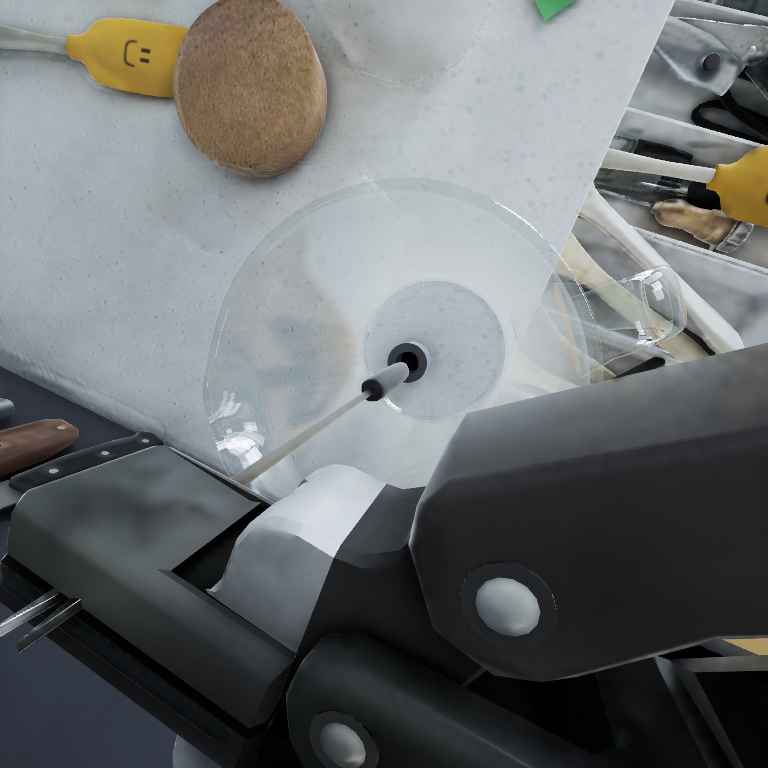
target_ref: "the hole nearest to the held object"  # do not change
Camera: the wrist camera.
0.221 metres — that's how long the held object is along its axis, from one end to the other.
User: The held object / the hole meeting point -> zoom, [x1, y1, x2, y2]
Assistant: [360, 310, 460, 410]
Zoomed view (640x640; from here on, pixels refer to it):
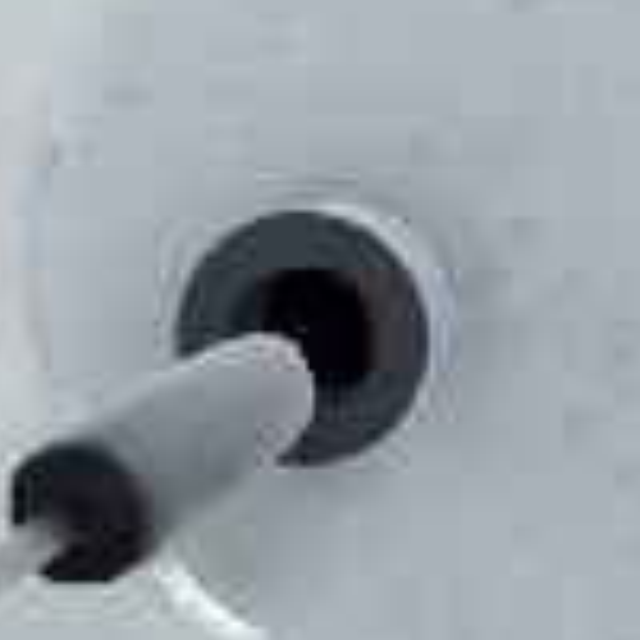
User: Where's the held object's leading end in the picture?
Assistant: x=259, y=390
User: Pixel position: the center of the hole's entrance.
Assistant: x=300, y=339
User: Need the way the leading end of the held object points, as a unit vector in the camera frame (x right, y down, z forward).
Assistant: [0.21, -0.15, 0.97]
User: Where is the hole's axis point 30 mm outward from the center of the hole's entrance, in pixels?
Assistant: x=260, y=365
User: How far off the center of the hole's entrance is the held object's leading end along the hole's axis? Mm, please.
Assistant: Hard to tell when looking along the axis: roughly 9 to 38 mm. A look from the side would help.
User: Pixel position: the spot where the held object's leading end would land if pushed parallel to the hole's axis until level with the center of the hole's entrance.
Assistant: x=296, y=364
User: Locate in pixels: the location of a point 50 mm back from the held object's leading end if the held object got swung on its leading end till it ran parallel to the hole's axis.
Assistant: x=165, y=454
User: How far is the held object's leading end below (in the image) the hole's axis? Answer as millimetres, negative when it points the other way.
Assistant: 3
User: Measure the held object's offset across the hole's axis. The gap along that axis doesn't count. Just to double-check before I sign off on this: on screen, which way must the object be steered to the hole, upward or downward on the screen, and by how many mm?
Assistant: Upward, 3 mm
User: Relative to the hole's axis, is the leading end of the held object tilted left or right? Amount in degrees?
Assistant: right, 1 degree
